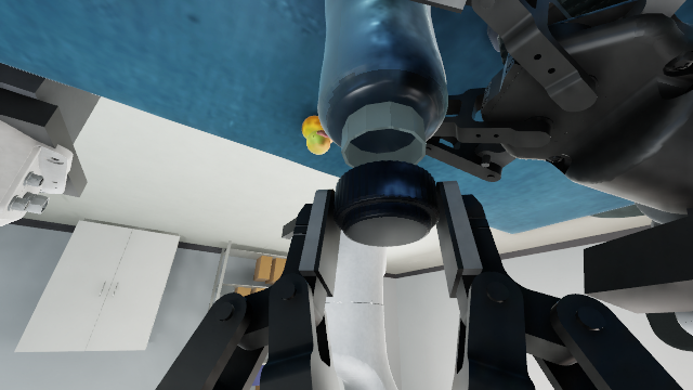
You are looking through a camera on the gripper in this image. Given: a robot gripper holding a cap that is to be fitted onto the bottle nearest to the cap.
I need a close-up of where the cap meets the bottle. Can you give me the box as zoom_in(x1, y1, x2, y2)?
zoom_in(300, 100, 480, 280)
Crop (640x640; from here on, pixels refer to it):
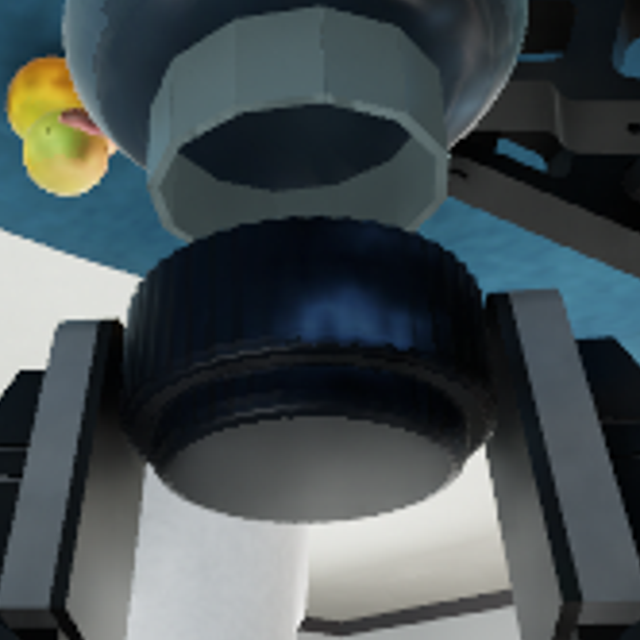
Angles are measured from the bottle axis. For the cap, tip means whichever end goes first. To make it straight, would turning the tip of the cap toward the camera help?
Yes
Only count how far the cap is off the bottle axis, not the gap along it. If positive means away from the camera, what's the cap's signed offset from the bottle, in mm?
+6.4 mm
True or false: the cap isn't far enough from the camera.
False
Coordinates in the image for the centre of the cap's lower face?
(300, 319)
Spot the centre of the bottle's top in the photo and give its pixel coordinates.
(295, 194)
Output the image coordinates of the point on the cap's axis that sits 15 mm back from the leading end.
(304, 433)
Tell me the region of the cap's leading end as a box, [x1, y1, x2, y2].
[126, 212, 481, 397]
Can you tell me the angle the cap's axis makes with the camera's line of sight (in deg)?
59
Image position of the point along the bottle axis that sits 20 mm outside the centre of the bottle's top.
(302, 345)
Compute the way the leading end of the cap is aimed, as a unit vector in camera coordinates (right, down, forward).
[0.04, -0.87, 0.50]
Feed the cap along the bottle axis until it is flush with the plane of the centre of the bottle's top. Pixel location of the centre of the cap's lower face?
(296, 224)
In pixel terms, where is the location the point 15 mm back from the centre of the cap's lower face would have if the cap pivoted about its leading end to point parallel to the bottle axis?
(305, 437)
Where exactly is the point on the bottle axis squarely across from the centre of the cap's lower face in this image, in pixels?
(299, 293)
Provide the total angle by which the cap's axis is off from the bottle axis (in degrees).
4
